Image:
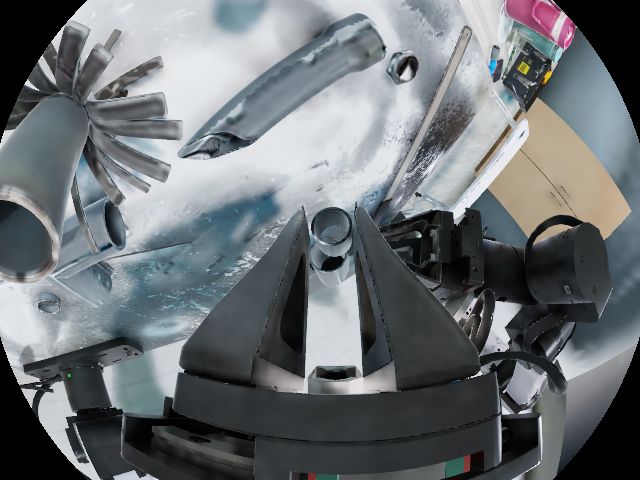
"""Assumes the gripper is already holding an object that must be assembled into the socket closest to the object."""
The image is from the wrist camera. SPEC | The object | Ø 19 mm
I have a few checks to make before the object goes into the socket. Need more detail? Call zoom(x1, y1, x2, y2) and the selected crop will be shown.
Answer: zoom(260, 180, 390, 310)
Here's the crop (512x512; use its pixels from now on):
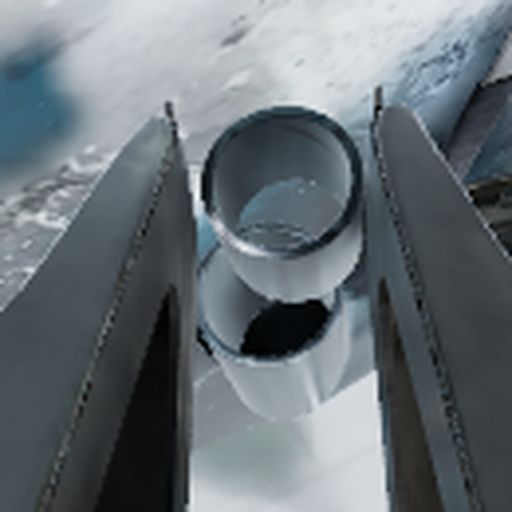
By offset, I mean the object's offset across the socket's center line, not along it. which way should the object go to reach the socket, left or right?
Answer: left
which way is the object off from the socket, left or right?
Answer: right
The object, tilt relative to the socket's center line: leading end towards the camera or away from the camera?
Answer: away
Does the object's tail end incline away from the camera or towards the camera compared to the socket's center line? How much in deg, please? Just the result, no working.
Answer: towards, 6.9°
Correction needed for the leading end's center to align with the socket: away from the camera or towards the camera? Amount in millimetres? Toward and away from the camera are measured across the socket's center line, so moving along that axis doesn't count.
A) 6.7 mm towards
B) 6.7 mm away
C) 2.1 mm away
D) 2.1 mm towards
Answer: B
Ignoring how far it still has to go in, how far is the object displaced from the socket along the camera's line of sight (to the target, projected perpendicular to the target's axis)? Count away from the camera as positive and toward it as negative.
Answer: -6.7 mm
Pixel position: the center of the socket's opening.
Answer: (267, 292)
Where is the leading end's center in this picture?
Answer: (294, 236)
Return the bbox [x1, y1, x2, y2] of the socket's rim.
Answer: [201, 231, 333, 357]
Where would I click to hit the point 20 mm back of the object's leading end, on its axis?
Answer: (283, 190)
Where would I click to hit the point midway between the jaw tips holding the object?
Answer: (276, 147)
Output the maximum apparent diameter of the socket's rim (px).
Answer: 134 px
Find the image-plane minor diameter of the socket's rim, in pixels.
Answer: 124 px
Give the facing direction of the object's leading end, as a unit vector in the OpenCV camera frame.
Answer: [0.13, 0.27, 0.95]
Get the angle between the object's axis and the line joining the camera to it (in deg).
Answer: 16.4°
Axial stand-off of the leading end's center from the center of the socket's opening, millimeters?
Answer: 37.6 mm
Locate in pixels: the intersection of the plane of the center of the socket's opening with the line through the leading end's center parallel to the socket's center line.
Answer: (309, 318)
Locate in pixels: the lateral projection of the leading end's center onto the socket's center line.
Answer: (240, 205)
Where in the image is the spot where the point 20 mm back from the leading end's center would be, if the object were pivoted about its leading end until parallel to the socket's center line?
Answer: (282, 171)
